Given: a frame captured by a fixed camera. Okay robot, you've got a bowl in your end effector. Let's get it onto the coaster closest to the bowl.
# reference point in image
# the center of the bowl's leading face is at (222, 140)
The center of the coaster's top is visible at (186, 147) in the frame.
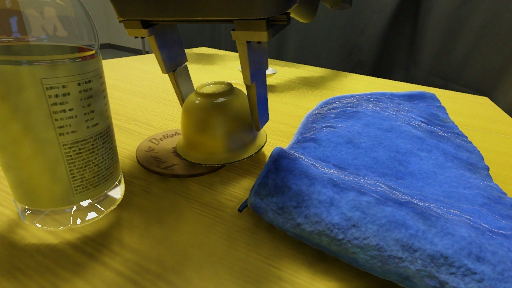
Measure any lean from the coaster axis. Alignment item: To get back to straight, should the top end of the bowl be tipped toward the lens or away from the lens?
The top end should be tipped 2° away from the lens.
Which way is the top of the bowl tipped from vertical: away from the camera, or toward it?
toward
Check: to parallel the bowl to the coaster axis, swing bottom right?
No
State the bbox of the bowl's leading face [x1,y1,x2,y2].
[176, 120, 267, 166]
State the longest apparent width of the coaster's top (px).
98 px
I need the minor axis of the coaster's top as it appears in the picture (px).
46 px
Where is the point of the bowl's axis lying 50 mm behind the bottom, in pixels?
(215, 93)
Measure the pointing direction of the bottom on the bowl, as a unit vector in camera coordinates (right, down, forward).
[0.06, 0.86, 0.51]
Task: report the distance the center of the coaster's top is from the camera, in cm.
27.5 cm
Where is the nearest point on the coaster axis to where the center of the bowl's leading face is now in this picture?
(186, 138)
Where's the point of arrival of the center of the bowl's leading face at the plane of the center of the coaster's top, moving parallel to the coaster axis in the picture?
(221, 148)
